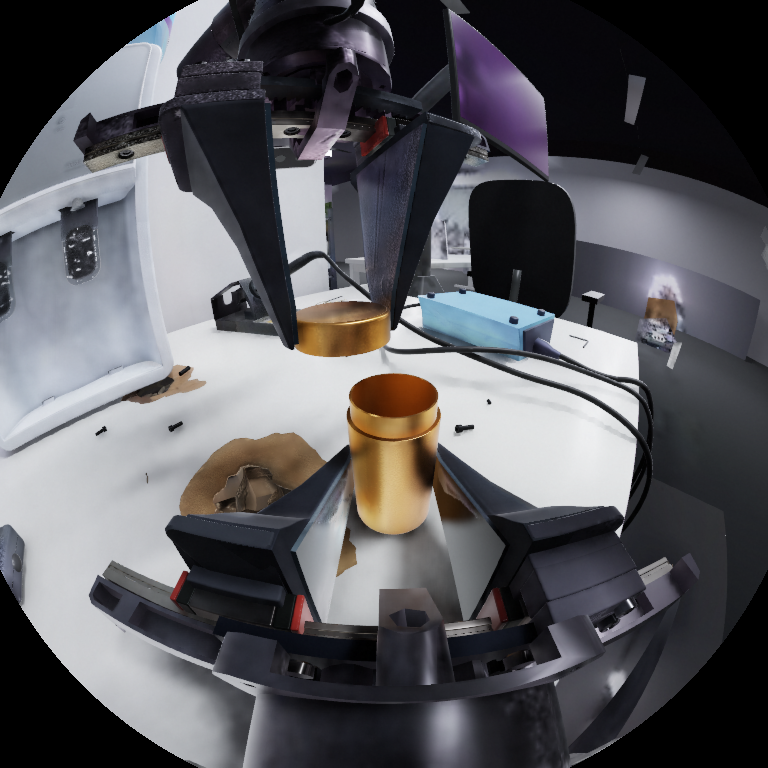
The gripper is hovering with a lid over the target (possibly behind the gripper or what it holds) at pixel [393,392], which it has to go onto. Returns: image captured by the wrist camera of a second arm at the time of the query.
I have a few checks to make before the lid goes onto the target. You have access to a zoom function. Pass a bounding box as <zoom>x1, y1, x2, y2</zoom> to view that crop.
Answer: <zoom>190, 230, 490, 530</zoom>
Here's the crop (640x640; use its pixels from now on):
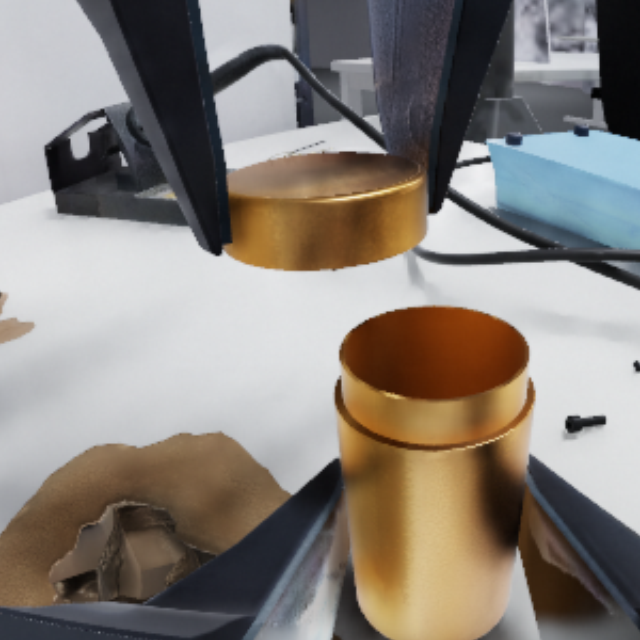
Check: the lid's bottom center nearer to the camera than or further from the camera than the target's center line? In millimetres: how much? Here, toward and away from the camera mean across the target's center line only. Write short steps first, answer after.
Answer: Bottom at (324, 232), target at (434, 347)
Gap along the axis ≈ 16.4 mm
Pushed straight on, it lands at (332, 322)
Its miss has a component of 29.8 px further from the camera
Scale that way ≈ 2.9 px/mm
Offset = 29.8 / 2.9 = 10.3 mm
So: 10.3 mm further
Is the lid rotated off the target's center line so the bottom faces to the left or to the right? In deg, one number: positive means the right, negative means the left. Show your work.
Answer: Bottom at (324, 232)
10 mm back along its center line: (320, 173)
If it were straight, that would be at (320, 173)
The difference has a component of 0.0 px to the right
At about 6.35 px/mm, that's 0.0 / 6.35 = 0.0 mm
Its top leans asin(0.0 / 10) = 0° that way
So: 0
